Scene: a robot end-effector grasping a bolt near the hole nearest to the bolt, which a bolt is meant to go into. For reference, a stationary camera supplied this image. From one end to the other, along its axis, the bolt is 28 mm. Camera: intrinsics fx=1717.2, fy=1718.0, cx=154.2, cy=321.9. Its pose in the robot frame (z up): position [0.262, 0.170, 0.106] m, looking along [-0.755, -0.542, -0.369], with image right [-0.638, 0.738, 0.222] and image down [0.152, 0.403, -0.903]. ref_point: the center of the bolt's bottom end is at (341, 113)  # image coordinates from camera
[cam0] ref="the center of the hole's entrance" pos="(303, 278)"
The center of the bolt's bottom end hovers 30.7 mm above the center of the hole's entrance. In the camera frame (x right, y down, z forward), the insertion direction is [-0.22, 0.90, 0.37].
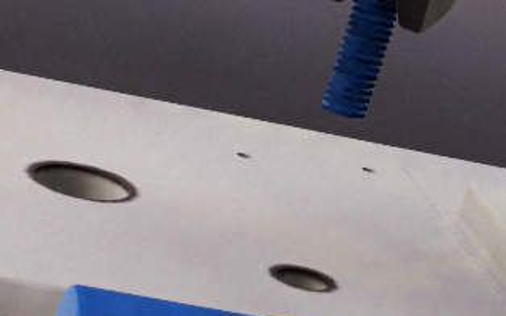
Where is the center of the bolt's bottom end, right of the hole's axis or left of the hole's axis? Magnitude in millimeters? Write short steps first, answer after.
Lower end at (341, 113), hole at (303, 278)
Gap along the axis ≈ 30.7 mm
Pushed straight in, it lands at (295, 281)
Its miss has a component of 7.0 px left
Scale that way ≈ 5.76 px/mm
Offset = 7.0 / 5.76 = 1.2 mm
Answer: Left, 1.2 mm

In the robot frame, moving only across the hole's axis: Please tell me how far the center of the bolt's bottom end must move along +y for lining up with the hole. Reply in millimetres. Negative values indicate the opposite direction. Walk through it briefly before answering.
Move right ≈ 1.2 mm, along [-0.52, 0.86, 0.00]
Move farther from the camera ≈ 2.6 mm, along [-0.86, -0.52, 0.00]
y: 1.2 × 0.86 + 2.6 × -0.52 = -0.3 mm
Answer: -0.3

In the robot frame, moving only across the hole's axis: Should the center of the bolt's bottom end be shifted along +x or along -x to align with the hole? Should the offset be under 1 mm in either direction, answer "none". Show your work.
Move right ≈ 1.2 mm, along [-0.52, 0.86, 0.00]
Move farther from the camera ≈ 2.6 mm, along [-0.86, -0.52, 0.00]
x: 1.2 × -0.52 + 2.6 × -0.86 = -2.9 mm
Answer: -x

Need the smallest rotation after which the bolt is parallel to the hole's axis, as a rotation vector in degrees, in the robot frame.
[-1, 7, 0]

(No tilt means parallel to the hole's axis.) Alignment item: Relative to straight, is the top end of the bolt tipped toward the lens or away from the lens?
The top end is tipped 6° away from the lens.

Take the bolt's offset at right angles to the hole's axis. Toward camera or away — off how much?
2.6 mm toward the camera.

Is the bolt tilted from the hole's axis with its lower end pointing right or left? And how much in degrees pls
Left, 2 degrees

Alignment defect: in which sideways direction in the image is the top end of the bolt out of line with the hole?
Right

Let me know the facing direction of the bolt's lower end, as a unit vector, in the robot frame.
[0.12, 0.02, -0.99]

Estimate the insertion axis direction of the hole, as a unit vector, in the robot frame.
[0.00, 0.00, -1.00]
